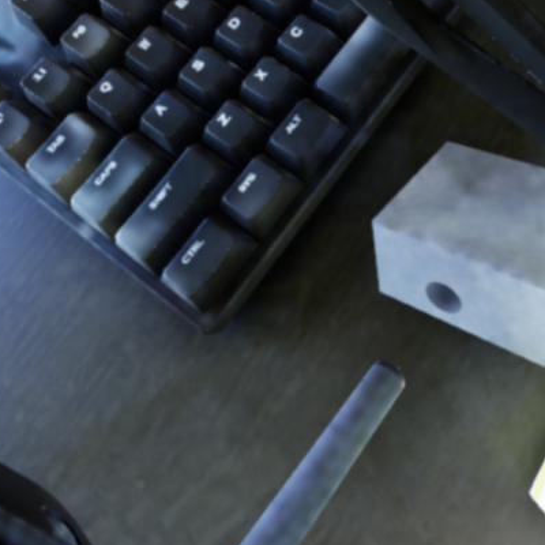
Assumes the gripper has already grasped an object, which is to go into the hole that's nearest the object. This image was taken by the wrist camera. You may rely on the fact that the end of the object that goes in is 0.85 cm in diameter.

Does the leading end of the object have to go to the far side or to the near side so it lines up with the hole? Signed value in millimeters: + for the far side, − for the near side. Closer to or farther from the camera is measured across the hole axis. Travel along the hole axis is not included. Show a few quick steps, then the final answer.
Leading end at (394, 367), hole at (443, 297)
Gap along the axis ≈ 20.8 mm
Pushed straight in, it lands at (437, 307)
Its miss has a component of 11.5 px to the far side
Scale that way ≈ 2.25 px/mm
Offset = 11.5 / 2.25 = 5.1 mm
Answer: -5.1

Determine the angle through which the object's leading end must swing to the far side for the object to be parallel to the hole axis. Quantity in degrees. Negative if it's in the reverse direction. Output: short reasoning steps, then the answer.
If it were straight, the object would be seen about 62° from end-on
It's seen about 58° from end-on
Its rear end leans 62 - 58 = 4° to the near side, so its leading end points to the far side
Answer: -4

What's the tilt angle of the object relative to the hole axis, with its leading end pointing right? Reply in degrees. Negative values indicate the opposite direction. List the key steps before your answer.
Leading end at (394, 367)
30 mm back along its center line: (319, 474)
If it were straight, that would be at (316, 476)
The difference has a component of 1.2 px right
At about 5.16 px/mm, that's 1.2 / 5.16 = 0.2 mm
Its rear end leans asin(0.2 / 30) = 0° that way
Answer: 0
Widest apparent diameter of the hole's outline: 41 px
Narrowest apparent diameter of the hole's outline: 23 px
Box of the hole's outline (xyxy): [425, 282, 461, 313]
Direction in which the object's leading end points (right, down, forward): [0.55, -0.48, 0.68]
